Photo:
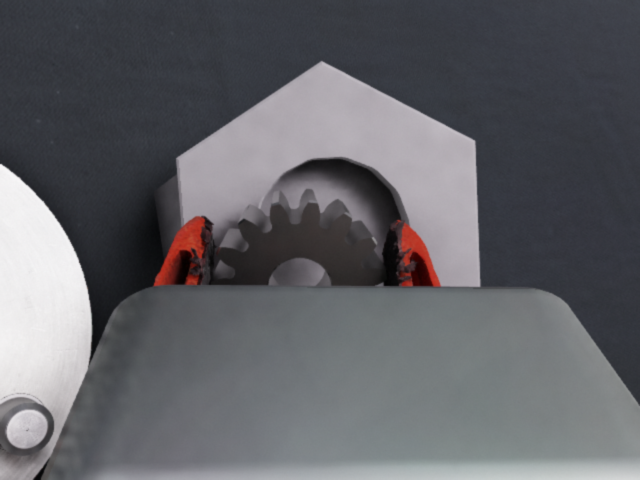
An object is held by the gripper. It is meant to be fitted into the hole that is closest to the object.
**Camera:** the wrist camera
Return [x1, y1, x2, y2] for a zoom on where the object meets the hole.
[90, 60, 440, 410]
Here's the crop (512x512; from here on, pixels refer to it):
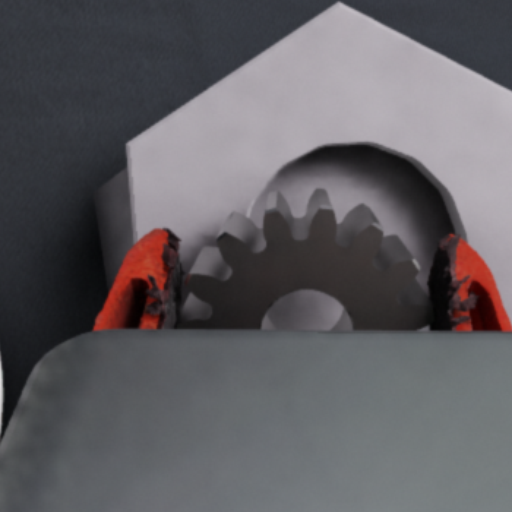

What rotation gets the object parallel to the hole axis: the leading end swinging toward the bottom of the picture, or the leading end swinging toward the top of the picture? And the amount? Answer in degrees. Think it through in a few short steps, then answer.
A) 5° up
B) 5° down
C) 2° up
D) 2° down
Leading end at [304, 299]
20 mm back along its center line: [306, 327]
If it were straight, that would be at [304, 315]
The difference has a component of 11.6 px toward the bottom of the picture
At about 5.95 px/mm, that's 11.6 / 5.95 = 1.9 mm
Its tail end leans asin(1.9 / 20) = 5° that way, so its leading end points toward the top of the picture
Answer: B

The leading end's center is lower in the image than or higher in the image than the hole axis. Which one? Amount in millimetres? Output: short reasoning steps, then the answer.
Leading end at [304, 299], hole at [353, 257]
Gap along the axis ≈ 7.1 mm
Pushed straight in, it lands at [304, 295]
Its miss has a component of 37.9 px toward the bottom of the picture
Scale that way ≈ 5.08 px/mm
Offset = 37.9 / 5.08 = 7.5 mm
Answer: Lower, 7.5 mm

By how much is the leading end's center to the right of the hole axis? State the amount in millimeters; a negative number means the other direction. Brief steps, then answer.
Leading end at [304, 299], hole at [353, 257]
Gap along the axis ≈ 7.1 mm
Pushed straight in, it lands at [304, 295]
Its miss has a component of 49.5 px to the left
Scale that way ≈ 5.11 px/mm
Offset = 49.5 / 5.11 = 9.7 mm
Answer: -9.7

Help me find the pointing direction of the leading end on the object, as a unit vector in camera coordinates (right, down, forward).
[-0.05, -0.19, 0.98]

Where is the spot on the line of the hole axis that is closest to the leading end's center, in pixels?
[355, 260]
